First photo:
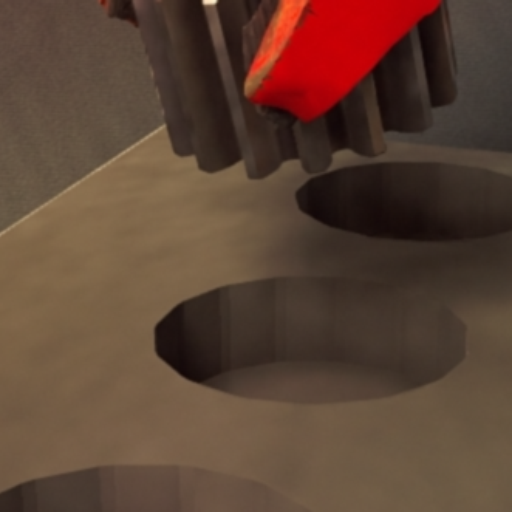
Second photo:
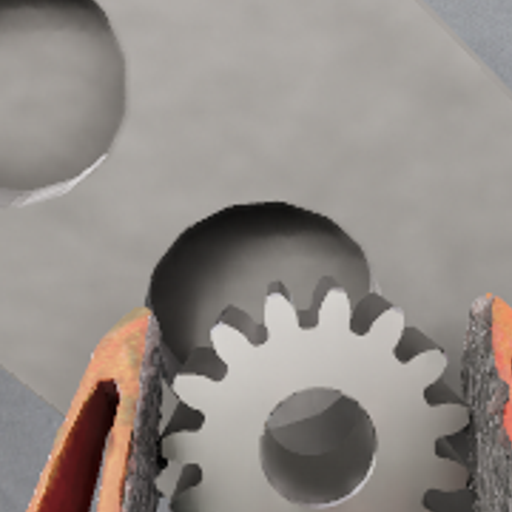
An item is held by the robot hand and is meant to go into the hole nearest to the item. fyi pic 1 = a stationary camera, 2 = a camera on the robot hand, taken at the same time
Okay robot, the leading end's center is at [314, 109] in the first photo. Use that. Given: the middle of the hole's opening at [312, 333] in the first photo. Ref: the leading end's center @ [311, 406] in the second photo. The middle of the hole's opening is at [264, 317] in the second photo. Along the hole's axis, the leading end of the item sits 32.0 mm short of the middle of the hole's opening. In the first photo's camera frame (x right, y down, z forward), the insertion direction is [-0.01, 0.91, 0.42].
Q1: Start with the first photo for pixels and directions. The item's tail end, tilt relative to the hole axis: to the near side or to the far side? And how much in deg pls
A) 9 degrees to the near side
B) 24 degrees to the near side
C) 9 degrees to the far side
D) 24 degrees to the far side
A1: A

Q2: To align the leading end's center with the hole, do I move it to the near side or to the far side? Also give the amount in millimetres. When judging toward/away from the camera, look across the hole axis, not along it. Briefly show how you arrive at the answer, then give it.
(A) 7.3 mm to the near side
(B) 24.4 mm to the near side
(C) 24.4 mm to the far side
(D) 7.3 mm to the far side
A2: The first photo: leading end at [314, 109], hole at [312, 333]
The second photo: leading end at [311, 406], hole at [264, 317]
Let g be the gap along the axis, d the offset away from the first photo's camera, and s the offset to the right in the first photo
s ≈ 0.1 mm
In the first photo it looks 32.3 mm out along the axis: 0.92 g + 0.4 d = 32.3
In the second photo it looks 6.2 mm across the axis (right is positive): 0.86 d - 0.52 s = 6.2
Solving: g = 31.9 mm, d = 7.3 mm
So: A

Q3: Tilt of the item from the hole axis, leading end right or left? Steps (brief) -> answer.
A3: Leading end at [314, 109]
10 mm back along its center line: [299, 43]
If it were straight, that would be at [314, 39]
The difference has a component of 14.8 px left
At about 7.13 px/mm, that's 14.8 / 7.13 = 2.1 mm
Its tail end leans asin(2.1 / 10) = 12° that way, so its leading end points right
So: right
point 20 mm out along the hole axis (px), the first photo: [313, 205]
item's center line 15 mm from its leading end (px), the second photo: [315, 428]
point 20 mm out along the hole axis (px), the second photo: [268, 359]
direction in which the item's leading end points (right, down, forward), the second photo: [-0.08, 0.08, 0.99]
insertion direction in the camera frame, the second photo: [-0.13, -0.18, 0.98]
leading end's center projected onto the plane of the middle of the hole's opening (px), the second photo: [297, 332]
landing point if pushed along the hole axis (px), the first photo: [312, 314]
